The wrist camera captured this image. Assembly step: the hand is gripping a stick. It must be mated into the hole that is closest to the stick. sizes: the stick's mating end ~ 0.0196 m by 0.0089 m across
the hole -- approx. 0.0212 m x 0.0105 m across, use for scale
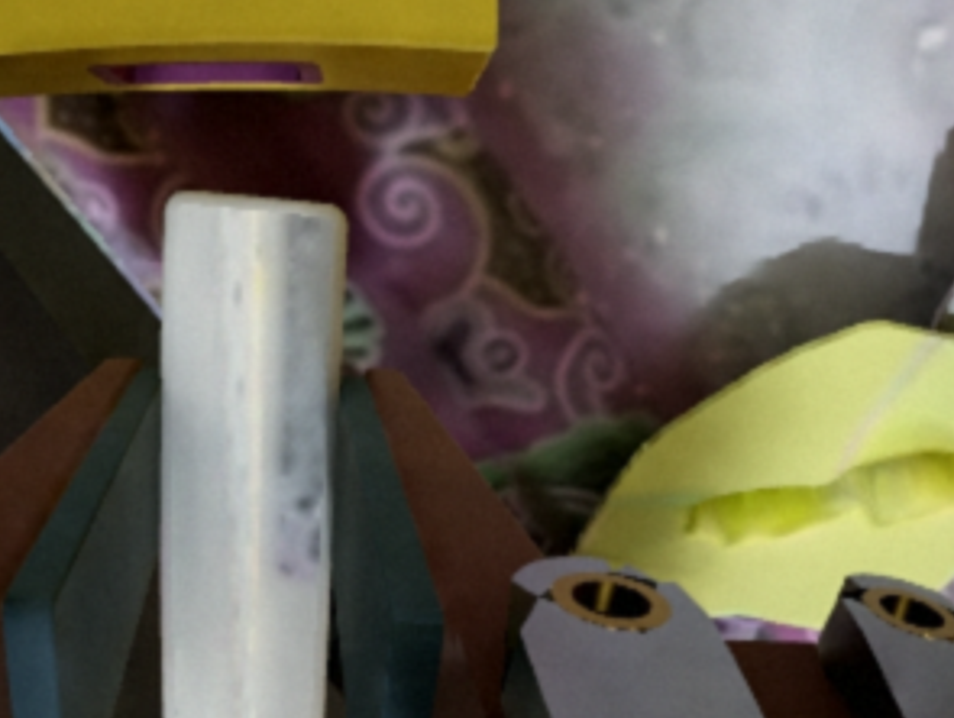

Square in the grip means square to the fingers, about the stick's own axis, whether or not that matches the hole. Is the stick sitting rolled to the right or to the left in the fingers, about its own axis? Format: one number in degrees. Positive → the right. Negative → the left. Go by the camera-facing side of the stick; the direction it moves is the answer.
-1
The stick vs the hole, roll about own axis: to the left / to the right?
Right
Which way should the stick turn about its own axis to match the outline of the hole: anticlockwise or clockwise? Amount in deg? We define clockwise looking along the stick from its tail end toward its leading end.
4 deg anticlockwise
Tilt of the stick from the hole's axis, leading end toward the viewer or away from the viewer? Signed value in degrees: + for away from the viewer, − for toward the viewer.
0
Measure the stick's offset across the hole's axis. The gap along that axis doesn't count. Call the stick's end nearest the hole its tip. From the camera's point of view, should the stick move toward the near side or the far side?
Toward the far side.
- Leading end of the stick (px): (254, 194)
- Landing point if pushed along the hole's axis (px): (258, 65)
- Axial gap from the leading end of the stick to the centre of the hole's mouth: 14.7 mm
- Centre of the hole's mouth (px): (207, 73)
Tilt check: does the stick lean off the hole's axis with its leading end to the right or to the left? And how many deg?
1 deg right
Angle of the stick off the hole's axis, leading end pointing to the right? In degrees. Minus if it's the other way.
+1
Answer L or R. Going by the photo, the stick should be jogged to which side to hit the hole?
L
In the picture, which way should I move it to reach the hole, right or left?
left
